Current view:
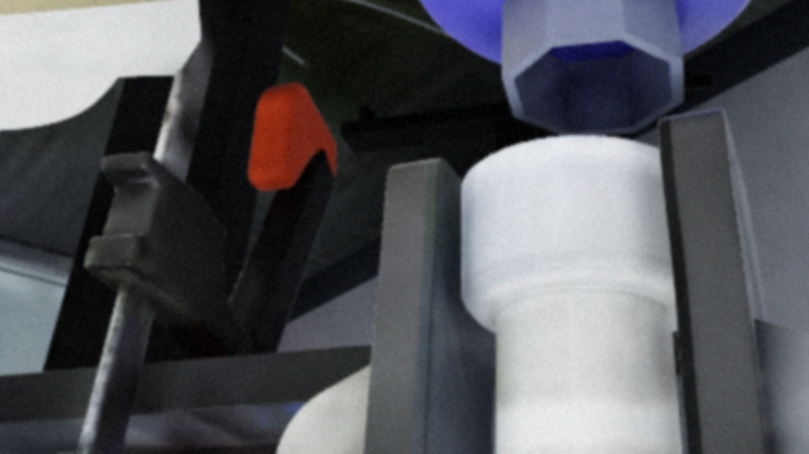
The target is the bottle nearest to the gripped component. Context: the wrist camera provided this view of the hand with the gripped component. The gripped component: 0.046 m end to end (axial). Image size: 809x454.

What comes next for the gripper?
Tilt the gripped component's rear end 2° closer to the camera, pivoting on its leading end. Shift the gripped component 2.7 mm right and 5.8 mm closer to the camera. Then push it straight on.
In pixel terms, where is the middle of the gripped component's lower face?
[577, 192]
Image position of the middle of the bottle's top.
[593, 89]
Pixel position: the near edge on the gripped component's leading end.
[573, 133]
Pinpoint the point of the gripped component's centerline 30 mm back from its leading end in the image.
[588, 445]
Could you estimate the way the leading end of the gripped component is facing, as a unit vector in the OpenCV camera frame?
[0.03, -0.84, 0.54]
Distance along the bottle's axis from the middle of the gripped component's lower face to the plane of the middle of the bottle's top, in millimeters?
11.3 mm
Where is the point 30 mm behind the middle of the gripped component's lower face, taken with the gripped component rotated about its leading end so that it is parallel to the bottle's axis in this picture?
[588, 442]
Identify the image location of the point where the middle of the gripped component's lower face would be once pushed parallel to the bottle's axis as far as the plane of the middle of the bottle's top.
[574, 116]
